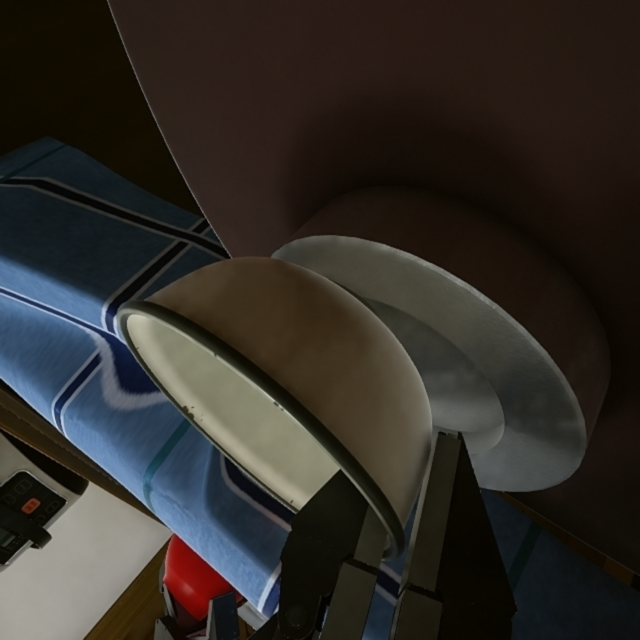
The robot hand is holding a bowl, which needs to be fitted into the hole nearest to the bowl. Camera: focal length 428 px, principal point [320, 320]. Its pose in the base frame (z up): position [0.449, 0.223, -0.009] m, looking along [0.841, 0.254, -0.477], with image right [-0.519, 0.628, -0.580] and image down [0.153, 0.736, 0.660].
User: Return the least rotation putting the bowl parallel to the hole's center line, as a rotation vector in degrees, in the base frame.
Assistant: [-1, 0, 0]
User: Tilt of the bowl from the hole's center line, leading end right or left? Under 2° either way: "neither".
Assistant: neither
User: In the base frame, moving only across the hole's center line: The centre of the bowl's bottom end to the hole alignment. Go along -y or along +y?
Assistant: +y
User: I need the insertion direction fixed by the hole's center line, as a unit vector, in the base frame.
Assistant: [0.00, 0.00, -1.00]
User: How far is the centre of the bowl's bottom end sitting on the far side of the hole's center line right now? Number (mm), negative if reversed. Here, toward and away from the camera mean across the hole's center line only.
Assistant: -8.7
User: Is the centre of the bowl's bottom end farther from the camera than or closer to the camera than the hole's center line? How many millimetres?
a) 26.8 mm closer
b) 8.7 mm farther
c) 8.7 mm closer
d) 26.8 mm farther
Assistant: c
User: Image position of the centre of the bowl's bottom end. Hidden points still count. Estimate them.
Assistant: [340, 331]
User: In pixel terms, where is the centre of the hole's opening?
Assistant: [391, 380]
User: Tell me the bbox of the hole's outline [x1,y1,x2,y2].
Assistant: [302, 294, 504, 454]
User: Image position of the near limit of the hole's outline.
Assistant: [439, 333]
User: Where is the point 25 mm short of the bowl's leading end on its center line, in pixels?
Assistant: [297, 381]
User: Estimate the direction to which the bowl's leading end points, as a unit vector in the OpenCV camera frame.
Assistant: [0.59, -0.65, 0.47]
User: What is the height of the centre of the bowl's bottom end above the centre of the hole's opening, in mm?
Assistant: 1.3
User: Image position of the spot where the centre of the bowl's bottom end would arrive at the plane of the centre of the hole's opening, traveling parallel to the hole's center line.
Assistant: [342, 329]
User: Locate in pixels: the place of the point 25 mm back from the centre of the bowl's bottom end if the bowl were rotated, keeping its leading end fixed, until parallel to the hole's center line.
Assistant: [298, 382]
